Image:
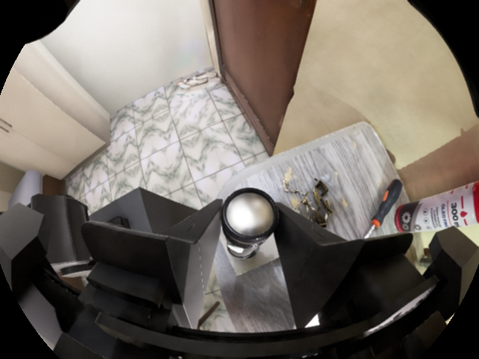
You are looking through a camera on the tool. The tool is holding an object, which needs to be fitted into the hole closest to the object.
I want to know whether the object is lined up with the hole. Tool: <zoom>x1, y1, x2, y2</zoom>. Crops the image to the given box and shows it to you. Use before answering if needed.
<zoom>190, 210, 290, 310</zoom>
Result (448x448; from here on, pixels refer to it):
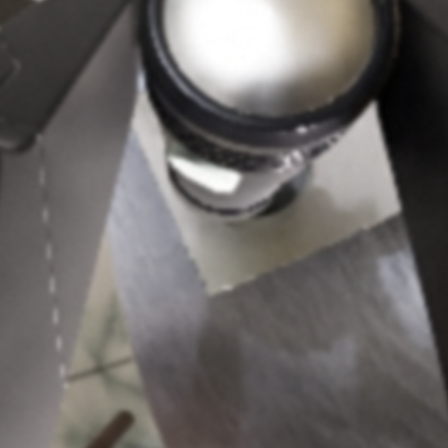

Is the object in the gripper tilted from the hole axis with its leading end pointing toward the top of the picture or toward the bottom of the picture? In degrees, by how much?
16° down

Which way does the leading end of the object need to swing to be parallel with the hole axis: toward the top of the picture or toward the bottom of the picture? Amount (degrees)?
16° up

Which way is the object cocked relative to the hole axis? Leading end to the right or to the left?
left

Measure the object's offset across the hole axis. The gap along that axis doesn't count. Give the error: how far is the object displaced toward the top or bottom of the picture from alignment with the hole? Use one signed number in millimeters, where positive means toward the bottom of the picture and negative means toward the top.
-2.2 mm

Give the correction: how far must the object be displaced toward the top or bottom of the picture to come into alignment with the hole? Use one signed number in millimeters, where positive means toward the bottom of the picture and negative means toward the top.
+2.2 mm

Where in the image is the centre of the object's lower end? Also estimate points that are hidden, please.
[225, 165]

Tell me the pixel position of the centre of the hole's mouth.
[253, 171]

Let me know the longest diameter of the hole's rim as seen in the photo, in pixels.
122

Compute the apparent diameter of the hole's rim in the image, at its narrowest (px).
117

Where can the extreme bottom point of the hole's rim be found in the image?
[253, 230]

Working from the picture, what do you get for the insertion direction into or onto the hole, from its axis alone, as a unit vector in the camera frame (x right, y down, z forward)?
[0.05, 0.27, 0.96]

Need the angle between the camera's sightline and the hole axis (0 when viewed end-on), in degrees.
7

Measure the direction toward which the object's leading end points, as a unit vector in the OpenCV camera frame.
[-0.05, 0.53, 0.85]

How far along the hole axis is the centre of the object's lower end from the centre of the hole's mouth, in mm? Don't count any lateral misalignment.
Can't tell exactly from nearly end-on: roughly 2 to 23 mm. A look from the side would help.

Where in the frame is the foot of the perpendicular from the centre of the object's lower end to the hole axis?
[252, 174]

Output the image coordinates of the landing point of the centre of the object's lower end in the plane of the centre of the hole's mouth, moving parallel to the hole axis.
[226, 163]
